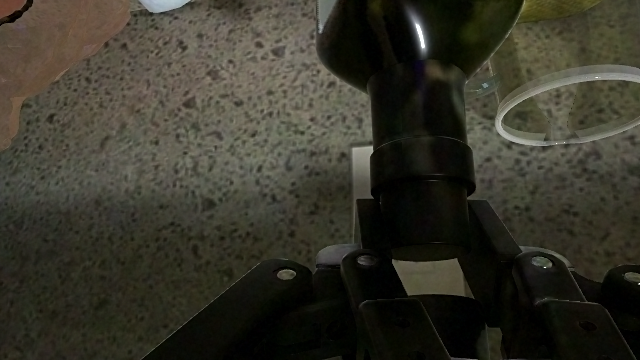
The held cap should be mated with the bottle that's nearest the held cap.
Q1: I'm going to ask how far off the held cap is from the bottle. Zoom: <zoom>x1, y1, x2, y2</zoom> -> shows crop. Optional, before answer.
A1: <zoom>330, 170, 520, 360</zoom>
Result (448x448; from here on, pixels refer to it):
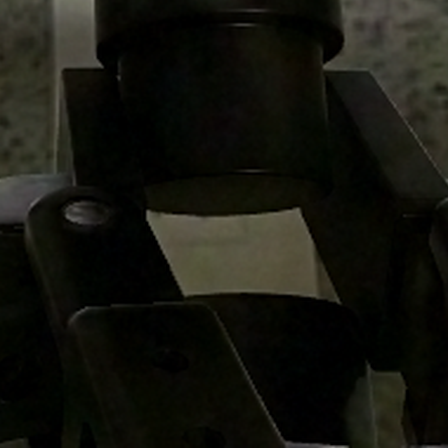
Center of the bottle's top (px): (227, 197)
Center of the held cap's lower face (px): (231, 320)
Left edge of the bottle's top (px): (122, 201)
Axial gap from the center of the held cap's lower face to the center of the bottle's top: 14 mm
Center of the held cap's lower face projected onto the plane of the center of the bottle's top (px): (224, 206)
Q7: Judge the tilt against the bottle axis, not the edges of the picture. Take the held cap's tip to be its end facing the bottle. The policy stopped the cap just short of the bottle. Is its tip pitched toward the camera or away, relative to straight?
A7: Its tip is pitched away from the camera.
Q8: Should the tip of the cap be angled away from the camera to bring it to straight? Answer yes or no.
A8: no
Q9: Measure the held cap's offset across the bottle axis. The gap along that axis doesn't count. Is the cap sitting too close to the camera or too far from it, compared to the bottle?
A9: Too far
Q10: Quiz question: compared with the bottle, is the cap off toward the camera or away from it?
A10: Away from it
